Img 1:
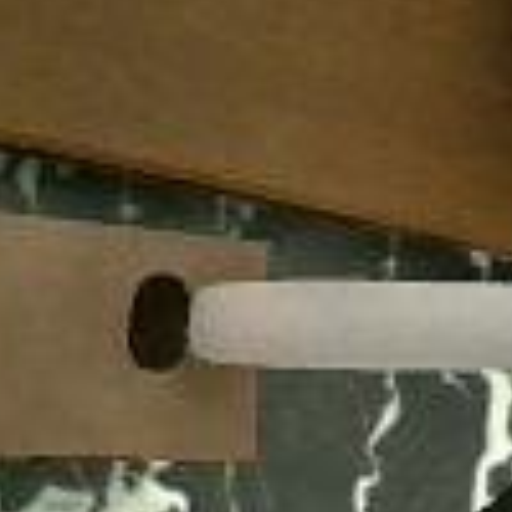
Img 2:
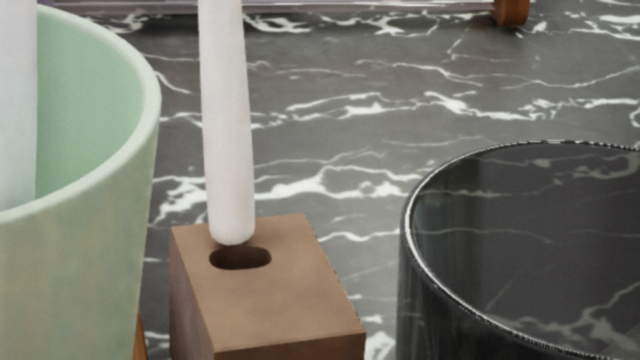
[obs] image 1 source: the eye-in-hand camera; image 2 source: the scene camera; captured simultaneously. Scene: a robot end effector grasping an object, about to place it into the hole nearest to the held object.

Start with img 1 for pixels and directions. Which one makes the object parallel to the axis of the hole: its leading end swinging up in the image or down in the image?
Up

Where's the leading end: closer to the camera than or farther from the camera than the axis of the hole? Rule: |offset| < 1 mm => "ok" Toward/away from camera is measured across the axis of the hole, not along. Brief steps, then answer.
Img 1: leading end at (195, 322), hole at (159, 322)
Img 2: leading end at (233, 244), hole at (240, 258)
Let g be the gap along the axis, d the offset away from img 1's camera, and s the offset downward in img 1
s ≈ -0.4 mm
In img 1 it looks 6.5 mm out along the axis: 0.3 g + 0.95 d = 6.5
In img 2 it looks 3.8 mm out along the axis: 0.83 g + 0.54 d + 0.14 s = 3.8
Solving: g = 0.2 mm, d = 6.8 mm
=> Farther

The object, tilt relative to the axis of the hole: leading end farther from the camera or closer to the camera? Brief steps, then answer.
Leading end at (195, 322)
50 mm back along its center line: (376, 324)
If it were straight, that would be at (314, 330)
The difference has a component of 64.7 px farther from the camera
At about 6.22 px/mm, that's 64.7 / 6.22 = 10.4 mm
Its tail end leans asin(10.4 / 50) = 12° that way, so its leading end points closer to the camera
=> Closer
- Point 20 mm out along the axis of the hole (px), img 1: (196, 325)
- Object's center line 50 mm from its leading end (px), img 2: (223, 75)
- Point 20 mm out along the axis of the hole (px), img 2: (242, 197)
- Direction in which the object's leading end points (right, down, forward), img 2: [0.03, 0.94, 0.33]
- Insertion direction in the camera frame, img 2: [-0.06, 0.86, 0.50]
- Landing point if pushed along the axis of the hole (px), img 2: (233, 245)
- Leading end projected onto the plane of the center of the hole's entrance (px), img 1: (194, 322)
